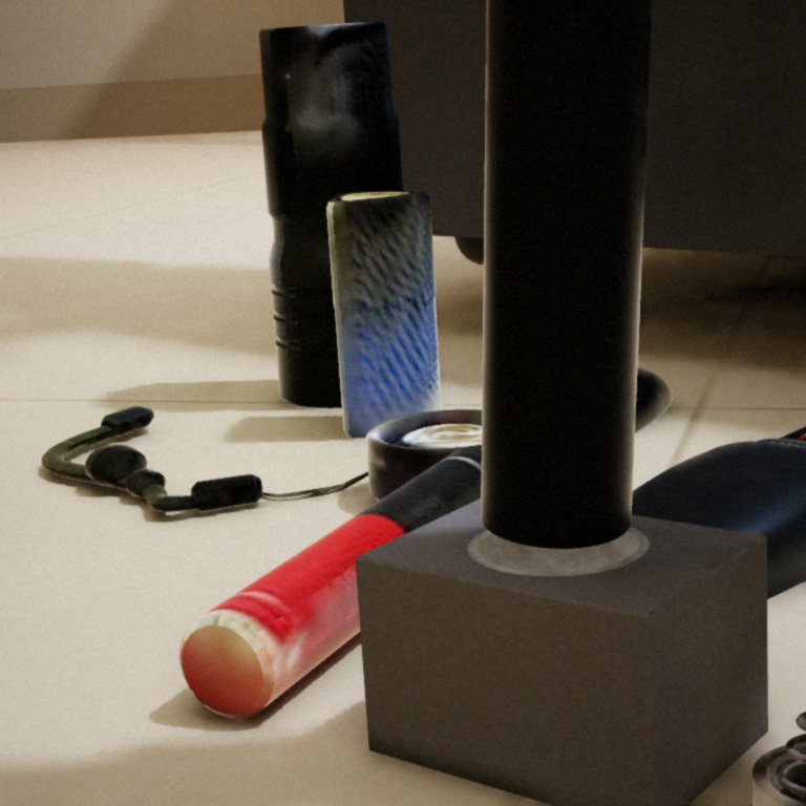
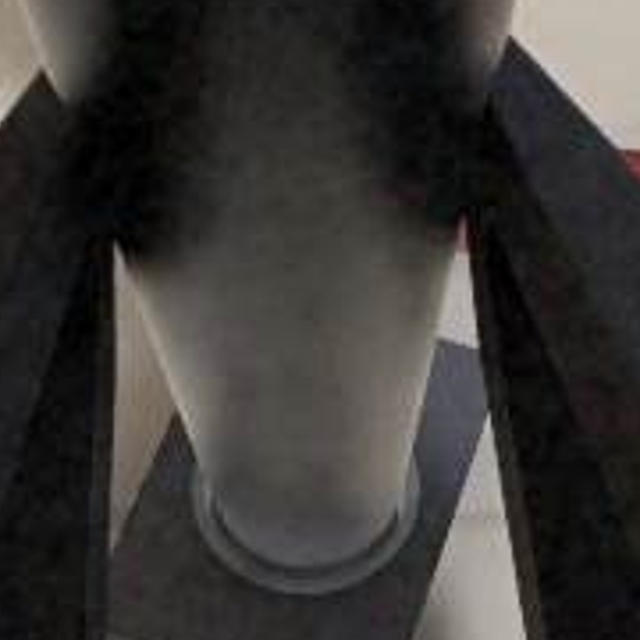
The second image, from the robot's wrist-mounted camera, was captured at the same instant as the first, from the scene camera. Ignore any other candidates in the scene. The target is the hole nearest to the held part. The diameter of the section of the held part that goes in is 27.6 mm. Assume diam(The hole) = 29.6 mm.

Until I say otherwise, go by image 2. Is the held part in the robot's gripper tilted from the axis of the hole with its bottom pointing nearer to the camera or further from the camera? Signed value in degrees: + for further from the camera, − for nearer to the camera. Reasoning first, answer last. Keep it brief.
If it were straight, the held part would be seen about 16° from end-on
It's seen about 12° from end-on
Its top leans 16 - 12 = 4° nearer to the camera, so its bottom points further from the camera
Answer: 4
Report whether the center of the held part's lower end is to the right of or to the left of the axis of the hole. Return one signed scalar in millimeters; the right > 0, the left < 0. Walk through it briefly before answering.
Bottom at (307, 477), hole at (305, 486)
Gap along the axis ≈ 4.4 mm
Pushed straight in, it lands at (307, 484)
Its miss has a component of 1.4 px to the right
Scale that way ≈ 6.8 px/mm
Offset = 1.4 / 6.8 = 0.2 mm
Answer: 0.2
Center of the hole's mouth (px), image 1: (557, 544)
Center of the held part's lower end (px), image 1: (555, 522)
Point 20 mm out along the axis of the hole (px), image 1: (553, 440)
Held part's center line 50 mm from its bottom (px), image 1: (562, 254)
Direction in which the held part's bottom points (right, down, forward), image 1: [0.00, 0.96, 0.28]
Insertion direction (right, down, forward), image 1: [0.06, 0.97, 0.23]
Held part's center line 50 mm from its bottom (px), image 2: (300, 390)
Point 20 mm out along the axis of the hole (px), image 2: (307, 449)
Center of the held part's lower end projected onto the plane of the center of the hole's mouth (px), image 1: (556, 544)
